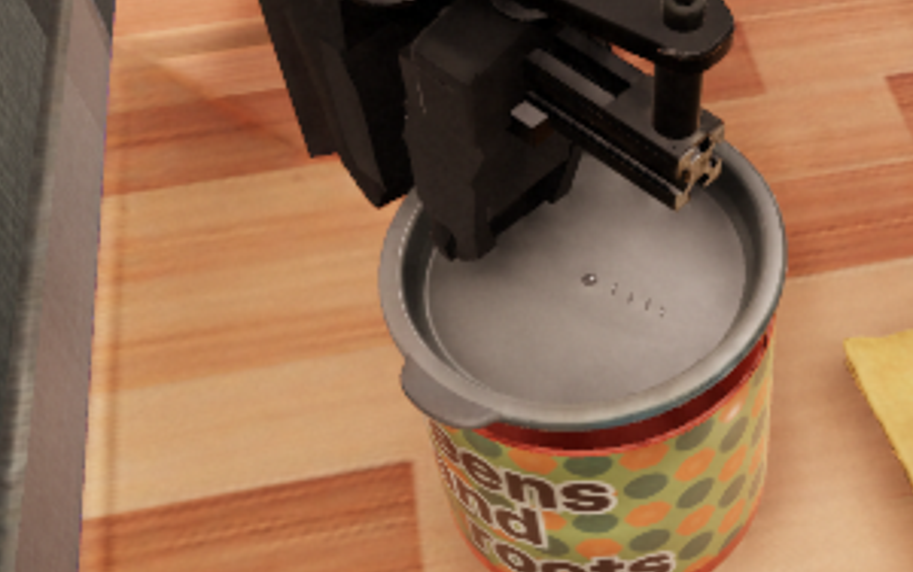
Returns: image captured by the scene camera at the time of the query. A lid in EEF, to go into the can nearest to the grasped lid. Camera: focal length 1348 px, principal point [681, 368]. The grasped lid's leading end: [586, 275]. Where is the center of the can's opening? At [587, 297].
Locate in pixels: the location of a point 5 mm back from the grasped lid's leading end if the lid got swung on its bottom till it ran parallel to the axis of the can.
[584, 255]
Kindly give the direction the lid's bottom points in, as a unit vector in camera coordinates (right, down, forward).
[0.06, 0.56, 0.83]
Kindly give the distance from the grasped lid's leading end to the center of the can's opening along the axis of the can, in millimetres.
6 mm
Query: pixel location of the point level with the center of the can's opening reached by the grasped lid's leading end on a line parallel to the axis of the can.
[588, 297]
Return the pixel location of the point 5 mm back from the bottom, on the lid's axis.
[582, 256]
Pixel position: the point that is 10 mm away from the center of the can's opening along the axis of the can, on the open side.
[583, 258]
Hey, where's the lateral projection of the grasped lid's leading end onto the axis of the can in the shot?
[585, 276]
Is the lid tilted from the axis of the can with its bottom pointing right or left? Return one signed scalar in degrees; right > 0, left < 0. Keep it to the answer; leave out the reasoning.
3
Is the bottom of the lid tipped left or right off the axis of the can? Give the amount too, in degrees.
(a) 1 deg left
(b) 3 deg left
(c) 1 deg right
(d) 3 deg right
d
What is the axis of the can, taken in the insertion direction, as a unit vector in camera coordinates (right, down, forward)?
[0.01, 0.60, 0.80]
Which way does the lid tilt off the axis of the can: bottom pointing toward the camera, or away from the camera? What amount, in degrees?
Away, 2 deg
